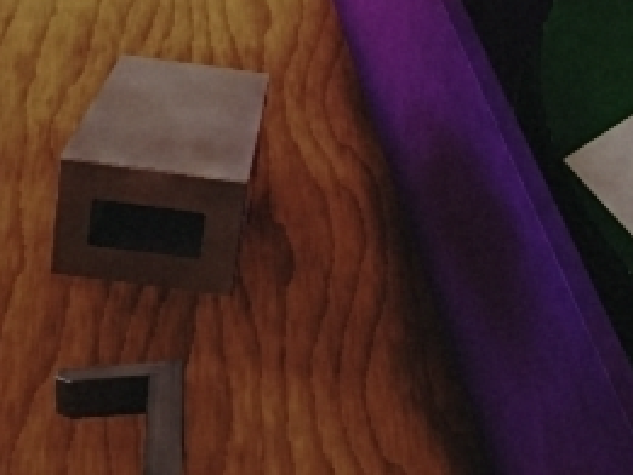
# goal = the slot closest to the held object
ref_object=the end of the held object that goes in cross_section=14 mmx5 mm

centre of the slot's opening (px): (146, 229)
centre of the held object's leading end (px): (121, 380)
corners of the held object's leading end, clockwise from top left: (56, 366), (185, 356), (185, 394), (57, 404)
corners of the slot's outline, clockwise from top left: (92, 199), (205, 213), (199, 258), (87, 244)
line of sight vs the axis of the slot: 34.4°
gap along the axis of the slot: 32 mm
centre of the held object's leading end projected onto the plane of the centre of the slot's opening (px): (174, 218)
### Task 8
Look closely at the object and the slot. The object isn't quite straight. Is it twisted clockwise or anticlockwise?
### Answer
anticlockwise
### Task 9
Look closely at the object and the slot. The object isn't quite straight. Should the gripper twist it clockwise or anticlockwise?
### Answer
clockwise
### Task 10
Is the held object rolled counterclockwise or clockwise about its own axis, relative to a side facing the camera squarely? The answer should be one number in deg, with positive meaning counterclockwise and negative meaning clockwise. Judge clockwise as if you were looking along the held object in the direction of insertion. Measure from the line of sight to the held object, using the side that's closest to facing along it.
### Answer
4.9
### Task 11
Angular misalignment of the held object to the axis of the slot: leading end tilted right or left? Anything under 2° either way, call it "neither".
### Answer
left
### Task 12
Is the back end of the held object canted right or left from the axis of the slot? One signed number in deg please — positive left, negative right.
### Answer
-9.0
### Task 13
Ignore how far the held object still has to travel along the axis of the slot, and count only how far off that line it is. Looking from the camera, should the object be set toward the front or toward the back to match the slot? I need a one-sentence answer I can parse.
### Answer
It should be set toward the back.
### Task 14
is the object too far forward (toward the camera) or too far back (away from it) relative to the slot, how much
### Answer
too far forward, 3 mm
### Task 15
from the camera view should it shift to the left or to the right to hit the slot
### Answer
to the left
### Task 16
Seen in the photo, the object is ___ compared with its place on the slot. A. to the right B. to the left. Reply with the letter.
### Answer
A
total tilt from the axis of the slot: 9.3°
